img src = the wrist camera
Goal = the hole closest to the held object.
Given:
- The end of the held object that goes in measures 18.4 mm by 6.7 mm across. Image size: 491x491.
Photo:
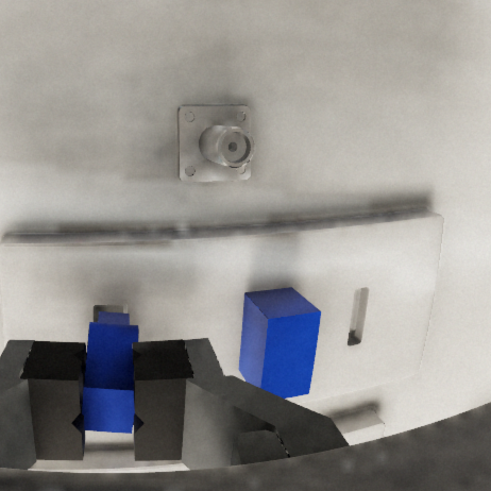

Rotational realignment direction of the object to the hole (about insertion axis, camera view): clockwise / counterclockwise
counterclockwise

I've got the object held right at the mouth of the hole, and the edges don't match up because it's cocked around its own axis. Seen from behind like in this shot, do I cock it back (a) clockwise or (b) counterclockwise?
b

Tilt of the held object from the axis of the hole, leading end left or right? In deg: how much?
Right, 3.7 deg

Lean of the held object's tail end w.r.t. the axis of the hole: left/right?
Left

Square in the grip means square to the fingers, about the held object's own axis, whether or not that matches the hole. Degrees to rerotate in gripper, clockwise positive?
-5.3°

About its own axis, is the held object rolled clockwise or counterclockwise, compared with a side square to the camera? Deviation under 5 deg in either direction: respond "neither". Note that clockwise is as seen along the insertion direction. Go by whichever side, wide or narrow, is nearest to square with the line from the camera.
neither

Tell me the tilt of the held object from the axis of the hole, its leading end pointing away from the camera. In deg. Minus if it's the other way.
1.4

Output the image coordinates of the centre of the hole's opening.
(110, 342)

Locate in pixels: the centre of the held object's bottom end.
(110, 349)

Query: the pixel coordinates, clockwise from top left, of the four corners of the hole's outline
(92, 305), (126, 303), (127, 377), (95, 378)

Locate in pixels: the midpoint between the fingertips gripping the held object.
(109, 369)

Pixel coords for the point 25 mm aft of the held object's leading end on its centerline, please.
(108, 410)

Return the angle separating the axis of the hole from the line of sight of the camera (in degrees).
27.7 deg

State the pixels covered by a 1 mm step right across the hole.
4.4

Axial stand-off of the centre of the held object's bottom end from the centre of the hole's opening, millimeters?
2.9 mm

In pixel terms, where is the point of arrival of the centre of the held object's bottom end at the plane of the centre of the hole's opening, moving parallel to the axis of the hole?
(110, 343)
